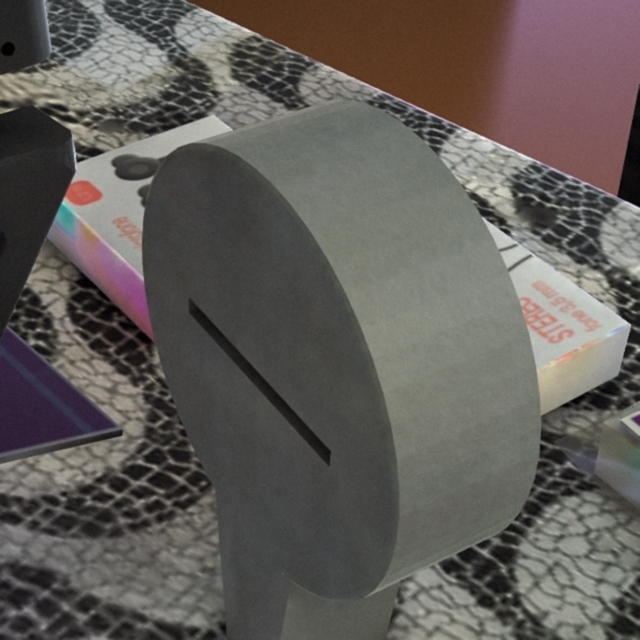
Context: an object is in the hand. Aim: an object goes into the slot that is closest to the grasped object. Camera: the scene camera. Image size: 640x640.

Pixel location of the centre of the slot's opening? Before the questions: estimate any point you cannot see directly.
(255, 377)

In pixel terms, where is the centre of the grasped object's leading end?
(61, 377)

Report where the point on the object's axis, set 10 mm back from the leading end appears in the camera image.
(21, 385)

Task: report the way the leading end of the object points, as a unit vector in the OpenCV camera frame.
[0.80, -0.16, 0.57]

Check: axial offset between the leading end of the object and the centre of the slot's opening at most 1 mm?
no

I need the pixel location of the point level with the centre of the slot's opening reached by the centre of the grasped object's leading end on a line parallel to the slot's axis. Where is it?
(184, 331)

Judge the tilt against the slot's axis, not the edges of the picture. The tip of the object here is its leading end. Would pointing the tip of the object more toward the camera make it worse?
No

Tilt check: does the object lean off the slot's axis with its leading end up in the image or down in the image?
down

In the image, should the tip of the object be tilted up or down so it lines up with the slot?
up

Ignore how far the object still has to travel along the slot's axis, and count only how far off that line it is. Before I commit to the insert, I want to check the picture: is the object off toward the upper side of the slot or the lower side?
It's off toward the upper side in the picture.

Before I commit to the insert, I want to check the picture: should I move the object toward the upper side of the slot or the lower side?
Move it toward the lower side in the picture.

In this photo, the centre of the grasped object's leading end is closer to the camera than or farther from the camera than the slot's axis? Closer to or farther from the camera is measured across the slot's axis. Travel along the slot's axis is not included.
farther

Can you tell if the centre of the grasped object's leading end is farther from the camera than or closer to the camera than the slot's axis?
farther

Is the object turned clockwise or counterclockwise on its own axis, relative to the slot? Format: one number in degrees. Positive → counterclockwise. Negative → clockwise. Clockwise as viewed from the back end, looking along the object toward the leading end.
10.0

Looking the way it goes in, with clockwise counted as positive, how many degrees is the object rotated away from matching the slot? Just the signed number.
-10.0
